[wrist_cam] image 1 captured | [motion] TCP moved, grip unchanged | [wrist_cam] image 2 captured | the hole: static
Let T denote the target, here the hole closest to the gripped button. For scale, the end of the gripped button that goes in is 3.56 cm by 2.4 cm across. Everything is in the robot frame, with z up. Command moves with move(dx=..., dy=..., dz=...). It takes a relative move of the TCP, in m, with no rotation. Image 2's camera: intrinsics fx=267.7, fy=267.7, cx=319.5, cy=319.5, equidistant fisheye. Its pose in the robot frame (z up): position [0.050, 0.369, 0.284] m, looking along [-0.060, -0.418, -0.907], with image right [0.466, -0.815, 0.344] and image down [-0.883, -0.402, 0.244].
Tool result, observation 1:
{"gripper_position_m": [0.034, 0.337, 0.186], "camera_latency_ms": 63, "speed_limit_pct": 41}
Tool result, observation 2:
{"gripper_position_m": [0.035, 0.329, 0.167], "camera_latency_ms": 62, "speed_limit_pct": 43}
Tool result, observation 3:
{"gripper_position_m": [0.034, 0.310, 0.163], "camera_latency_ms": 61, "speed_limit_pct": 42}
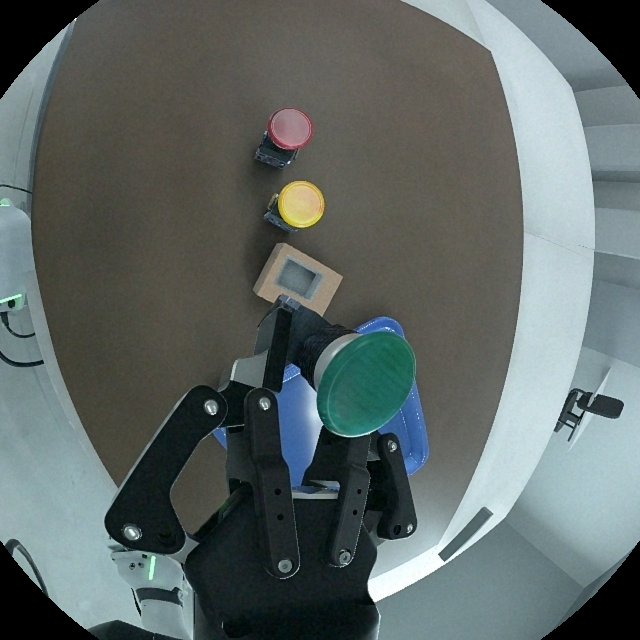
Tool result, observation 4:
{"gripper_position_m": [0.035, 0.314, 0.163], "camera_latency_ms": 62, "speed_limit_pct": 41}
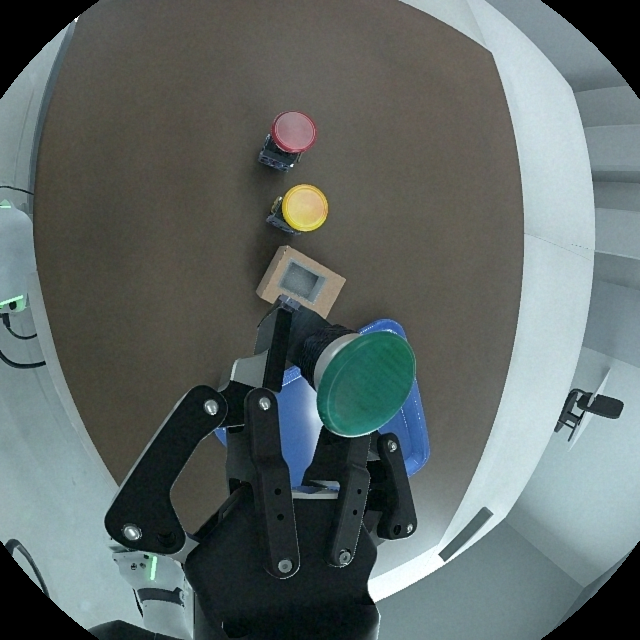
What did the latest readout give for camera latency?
62 ms
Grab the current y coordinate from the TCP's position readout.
0.314
